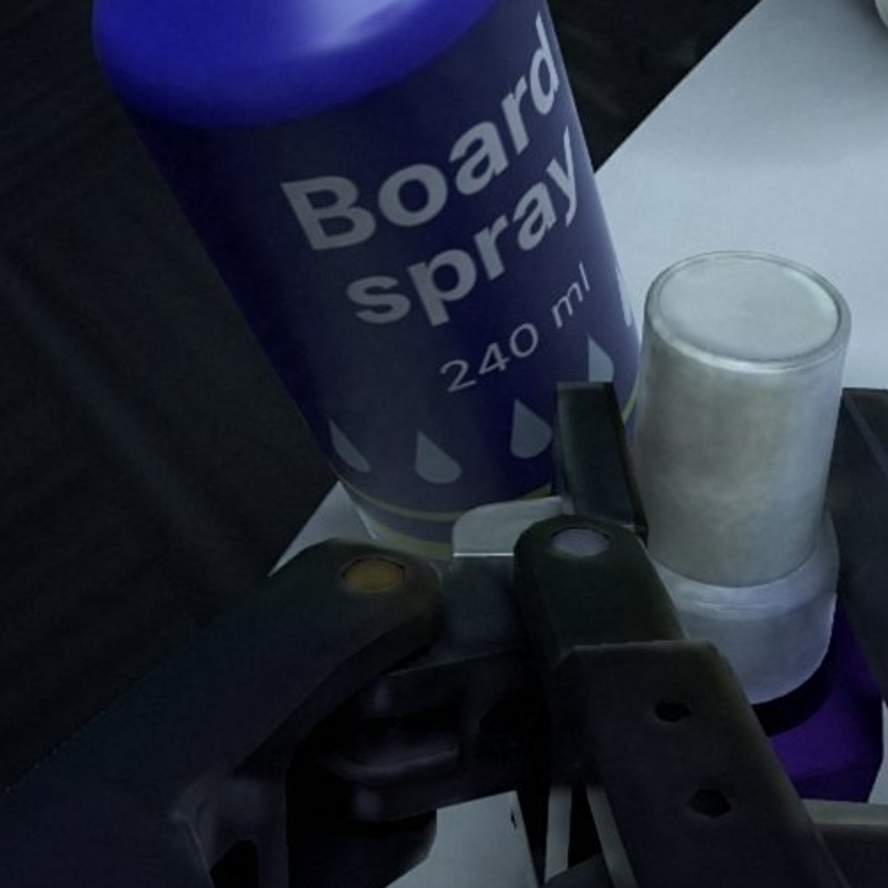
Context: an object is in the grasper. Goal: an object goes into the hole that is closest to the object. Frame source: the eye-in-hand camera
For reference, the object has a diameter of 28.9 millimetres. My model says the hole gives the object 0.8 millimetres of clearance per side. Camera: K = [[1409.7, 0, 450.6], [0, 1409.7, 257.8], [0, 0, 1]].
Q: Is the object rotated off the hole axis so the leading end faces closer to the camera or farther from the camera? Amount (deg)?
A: 0°
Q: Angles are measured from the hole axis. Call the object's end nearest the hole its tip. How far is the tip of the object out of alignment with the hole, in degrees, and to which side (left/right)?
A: 4 degrees, right
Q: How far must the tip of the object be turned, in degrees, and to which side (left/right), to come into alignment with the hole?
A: 4 degrees, left
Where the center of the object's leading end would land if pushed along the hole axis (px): (706, 624)
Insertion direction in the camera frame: [-0.05, 0.82, 0.58]
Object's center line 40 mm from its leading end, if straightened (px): (767, 361)
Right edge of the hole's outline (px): (837, 671)
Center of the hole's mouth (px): (712, 635)
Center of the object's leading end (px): (709, 613)
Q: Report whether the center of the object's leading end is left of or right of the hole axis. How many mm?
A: Left, 0.9 mm
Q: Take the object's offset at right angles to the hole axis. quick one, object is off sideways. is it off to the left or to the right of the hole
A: to the left
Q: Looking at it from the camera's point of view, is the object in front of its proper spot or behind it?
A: behind
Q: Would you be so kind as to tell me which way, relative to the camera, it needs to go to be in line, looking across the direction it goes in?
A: Toward the camera
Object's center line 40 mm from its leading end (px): (742, 356)
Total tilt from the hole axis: 4°
